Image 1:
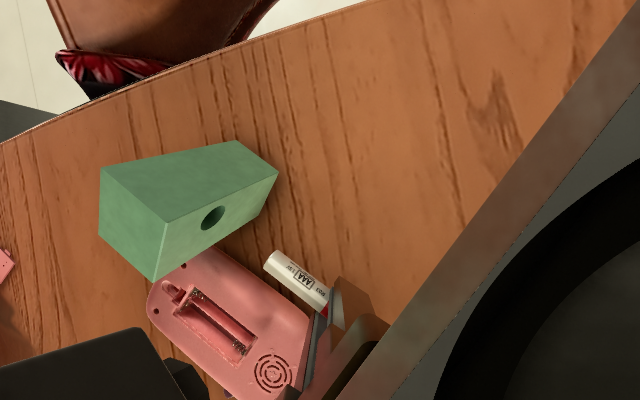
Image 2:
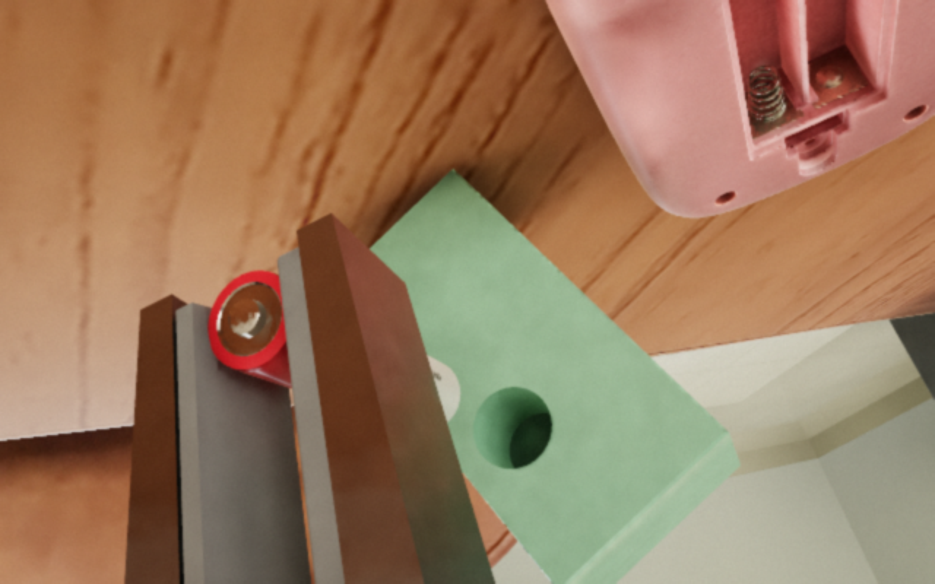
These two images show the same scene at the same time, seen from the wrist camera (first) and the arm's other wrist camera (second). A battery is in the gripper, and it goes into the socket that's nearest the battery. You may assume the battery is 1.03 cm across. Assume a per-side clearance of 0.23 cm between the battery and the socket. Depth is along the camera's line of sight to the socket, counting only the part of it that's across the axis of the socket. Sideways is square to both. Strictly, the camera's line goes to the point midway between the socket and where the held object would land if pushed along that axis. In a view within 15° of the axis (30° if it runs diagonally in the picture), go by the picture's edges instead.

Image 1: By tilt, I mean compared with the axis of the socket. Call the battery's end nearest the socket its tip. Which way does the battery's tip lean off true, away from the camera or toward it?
Away
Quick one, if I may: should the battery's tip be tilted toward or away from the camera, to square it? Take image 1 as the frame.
Toward
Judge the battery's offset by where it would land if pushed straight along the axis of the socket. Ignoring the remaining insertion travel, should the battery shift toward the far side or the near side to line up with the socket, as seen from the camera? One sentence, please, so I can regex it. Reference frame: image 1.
It should shift toward the far side.
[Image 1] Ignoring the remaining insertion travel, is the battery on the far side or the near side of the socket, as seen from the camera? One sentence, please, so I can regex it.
It is on the near side.
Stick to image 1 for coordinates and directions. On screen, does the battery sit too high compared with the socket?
Yes
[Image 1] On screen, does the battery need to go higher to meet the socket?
No
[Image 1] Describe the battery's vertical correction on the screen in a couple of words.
Move it down
